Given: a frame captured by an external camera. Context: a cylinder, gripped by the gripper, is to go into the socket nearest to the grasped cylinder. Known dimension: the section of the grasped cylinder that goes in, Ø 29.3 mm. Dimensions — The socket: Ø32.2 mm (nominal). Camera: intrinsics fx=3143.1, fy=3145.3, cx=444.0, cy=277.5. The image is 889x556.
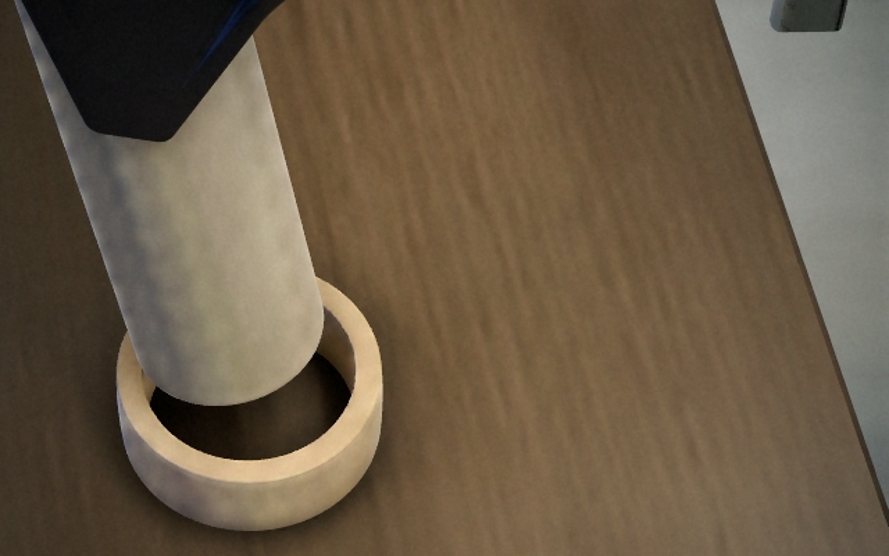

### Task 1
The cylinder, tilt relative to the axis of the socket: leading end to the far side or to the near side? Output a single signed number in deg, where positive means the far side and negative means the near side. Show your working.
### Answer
Leading end at (229, 329)
30 mm back along its center line: (193, 204)
If it were straight, that would be at (222, 212)
The difference has a component of 11.0 px to the far side
At about 5.57 px/mm, that's 11.0 / 5.57 = 2.0 mm
Its upper end leans asin(2.0 / 30) = 4° that way, so its leading end points to the near side
Answer: -4

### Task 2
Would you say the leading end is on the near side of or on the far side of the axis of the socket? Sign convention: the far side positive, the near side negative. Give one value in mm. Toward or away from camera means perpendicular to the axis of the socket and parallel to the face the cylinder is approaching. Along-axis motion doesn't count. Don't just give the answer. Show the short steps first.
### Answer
Leading end at (229, 329), socket at (249, 368)
Gap along the axis ≈ 5.2 mm
Pushed straight in, it lands at (230, 349)
Its miss has a component of 20.7 px to the far side
Scale that way ≈ 5.44 px/mm
Offset = 20.7 / 5.44 = 3.8 mm
Answer: 3.8

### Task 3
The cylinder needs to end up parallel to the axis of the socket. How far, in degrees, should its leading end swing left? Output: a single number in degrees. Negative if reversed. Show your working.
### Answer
Leading end at (229, 329)
30 mm back along its center line: (193, 204)
If it were straight, that would be at (222, 212)
The difference has a component of 28.8 px left
At about 6.94 px/mm, that's 28.8 / 6.94 = 4.1 mm
Its upper end leans asin(4.1 / 30) = 8° that way, so its leading end points right
Answer: 8
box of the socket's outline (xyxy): [142, 281, 354, 458]
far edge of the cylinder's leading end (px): (226, 255)
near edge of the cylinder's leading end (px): (232, 407)
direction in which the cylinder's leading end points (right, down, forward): [0.12, 0.61, 0.78]
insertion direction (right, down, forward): [-0.02, 0.58, 0.82]
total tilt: 9 deg
